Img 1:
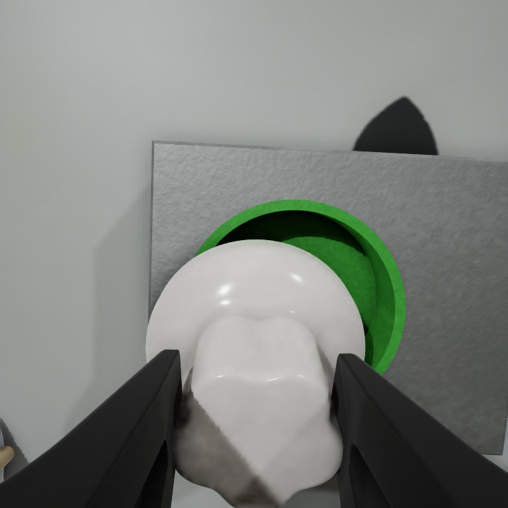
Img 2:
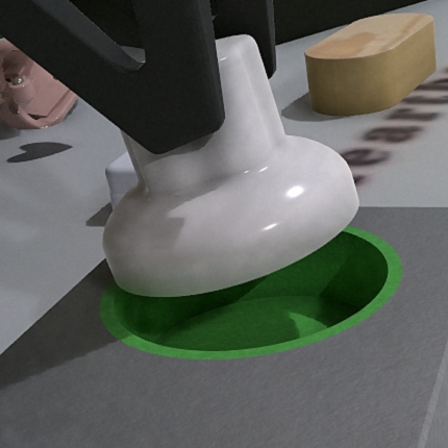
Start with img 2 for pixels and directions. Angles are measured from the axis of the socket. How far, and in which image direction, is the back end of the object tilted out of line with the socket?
9° to the left

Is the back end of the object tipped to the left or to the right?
left

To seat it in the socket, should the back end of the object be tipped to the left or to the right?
right

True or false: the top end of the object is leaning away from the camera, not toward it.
True

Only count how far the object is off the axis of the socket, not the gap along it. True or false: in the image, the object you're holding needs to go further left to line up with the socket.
False

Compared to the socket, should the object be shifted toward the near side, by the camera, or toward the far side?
Toward the near side, 10.6 mm.

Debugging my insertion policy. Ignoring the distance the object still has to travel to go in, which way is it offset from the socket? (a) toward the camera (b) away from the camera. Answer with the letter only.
b

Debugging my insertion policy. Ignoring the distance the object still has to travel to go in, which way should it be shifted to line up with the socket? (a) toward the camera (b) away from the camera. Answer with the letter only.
a
